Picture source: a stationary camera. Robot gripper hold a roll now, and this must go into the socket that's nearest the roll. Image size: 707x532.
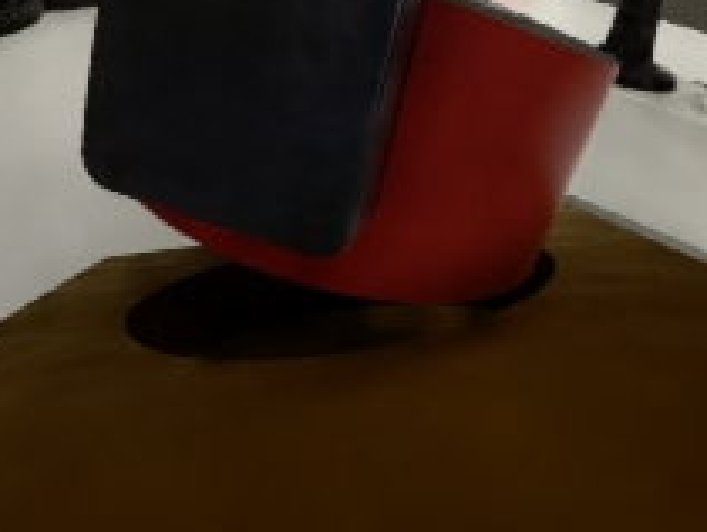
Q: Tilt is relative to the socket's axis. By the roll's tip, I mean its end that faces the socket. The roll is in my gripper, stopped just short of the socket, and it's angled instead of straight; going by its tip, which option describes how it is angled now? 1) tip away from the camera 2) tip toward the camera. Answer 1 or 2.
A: 1
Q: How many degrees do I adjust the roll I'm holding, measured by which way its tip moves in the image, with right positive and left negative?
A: 23°
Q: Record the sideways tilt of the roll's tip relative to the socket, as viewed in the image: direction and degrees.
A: Left, 23°
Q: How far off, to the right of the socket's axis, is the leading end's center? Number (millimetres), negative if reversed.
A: 0
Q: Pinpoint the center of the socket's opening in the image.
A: (337, 280)
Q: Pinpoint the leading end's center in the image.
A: (322, 178)
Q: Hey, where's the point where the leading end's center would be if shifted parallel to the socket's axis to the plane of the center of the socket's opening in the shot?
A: (337, 286)
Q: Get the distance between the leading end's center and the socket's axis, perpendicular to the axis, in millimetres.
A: 3
